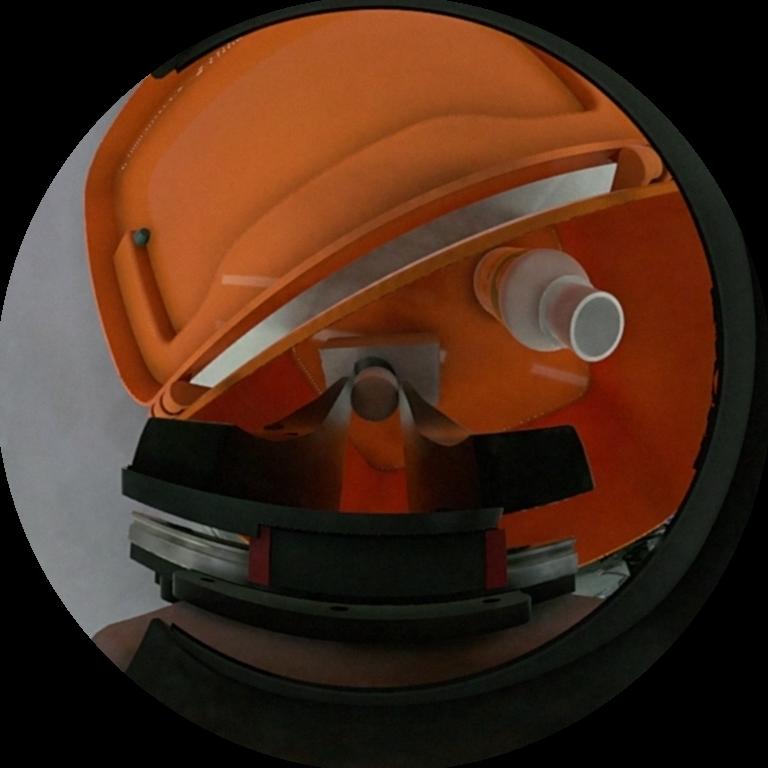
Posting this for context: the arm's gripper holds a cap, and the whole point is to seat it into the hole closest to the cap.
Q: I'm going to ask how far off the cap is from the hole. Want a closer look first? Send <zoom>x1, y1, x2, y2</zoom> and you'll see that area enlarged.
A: <zoom>330, 330, 430, 430</zoom>
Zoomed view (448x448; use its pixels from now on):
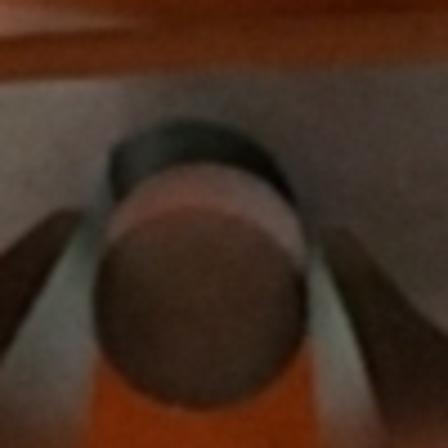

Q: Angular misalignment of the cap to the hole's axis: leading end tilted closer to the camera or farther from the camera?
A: Farther

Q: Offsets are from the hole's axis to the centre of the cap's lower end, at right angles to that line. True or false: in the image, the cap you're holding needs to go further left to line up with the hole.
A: True

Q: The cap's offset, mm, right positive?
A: 3.7 mm

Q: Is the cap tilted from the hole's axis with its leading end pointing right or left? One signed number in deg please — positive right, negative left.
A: -2

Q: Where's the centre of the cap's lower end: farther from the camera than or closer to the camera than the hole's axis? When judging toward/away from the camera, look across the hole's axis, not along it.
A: Farther

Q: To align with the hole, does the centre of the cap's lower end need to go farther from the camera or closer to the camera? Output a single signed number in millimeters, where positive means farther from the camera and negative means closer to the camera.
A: -4.1

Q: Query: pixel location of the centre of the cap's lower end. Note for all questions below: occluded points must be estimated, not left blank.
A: (204, 264)

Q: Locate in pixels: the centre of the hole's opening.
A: (191, 214)

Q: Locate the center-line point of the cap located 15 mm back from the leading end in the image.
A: (200, 301)

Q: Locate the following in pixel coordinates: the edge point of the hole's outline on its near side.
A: (219, 122)

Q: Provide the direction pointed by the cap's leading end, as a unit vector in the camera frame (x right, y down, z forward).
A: [0.01, -0.29, 0.96]

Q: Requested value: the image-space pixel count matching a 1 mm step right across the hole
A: 7.2

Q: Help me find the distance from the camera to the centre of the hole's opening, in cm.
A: 16.8 cm

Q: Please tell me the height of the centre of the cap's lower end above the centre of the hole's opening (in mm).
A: 5.1

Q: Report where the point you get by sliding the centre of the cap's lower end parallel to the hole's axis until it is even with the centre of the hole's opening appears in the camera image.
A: (209, 246)
